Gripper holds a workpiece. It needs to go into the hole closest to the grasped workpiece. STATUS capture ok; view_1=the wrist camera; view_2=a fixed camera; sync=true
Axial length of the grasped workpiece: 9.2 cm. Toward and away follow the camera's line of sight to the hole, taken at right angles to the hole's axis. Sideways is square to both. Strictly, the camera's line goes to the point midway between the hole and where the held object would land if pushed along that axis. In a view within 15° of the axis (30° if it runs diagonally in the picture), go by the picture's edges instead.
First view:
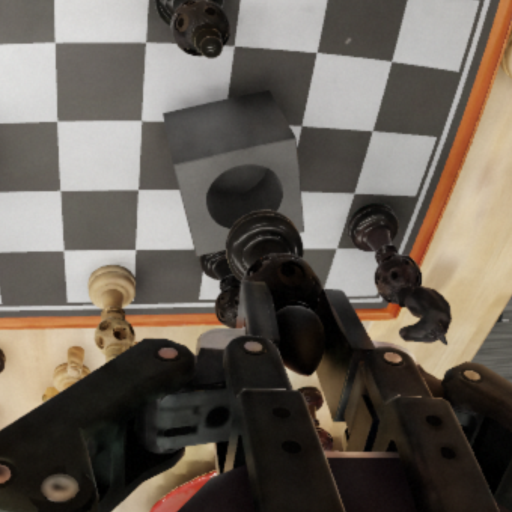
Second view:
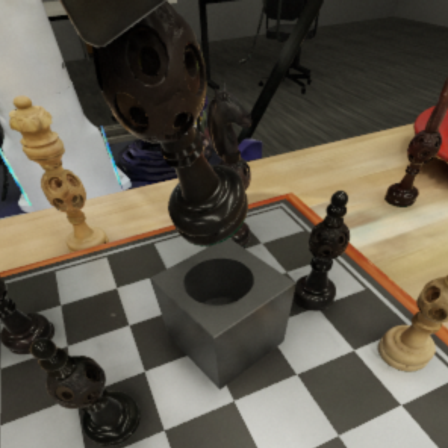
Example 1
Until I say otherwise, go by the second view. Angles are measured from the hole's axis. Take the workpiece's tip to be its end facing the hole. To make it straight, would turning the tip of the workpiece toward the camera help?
Yes
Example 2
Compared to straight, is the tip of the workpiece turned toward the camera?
No
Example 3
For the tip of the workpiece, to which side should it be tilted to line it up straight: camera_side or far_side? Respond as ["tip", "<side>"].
["tip", "camera_side"]
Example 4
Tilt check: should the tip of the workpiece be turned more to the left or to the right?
left
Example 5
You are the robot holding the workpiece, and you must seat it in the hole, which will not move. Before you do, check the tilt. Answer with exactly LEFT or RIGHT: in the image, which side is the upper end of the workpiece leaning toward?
LEFT
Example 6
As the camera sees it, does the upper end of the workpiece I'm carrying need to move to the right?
Yes
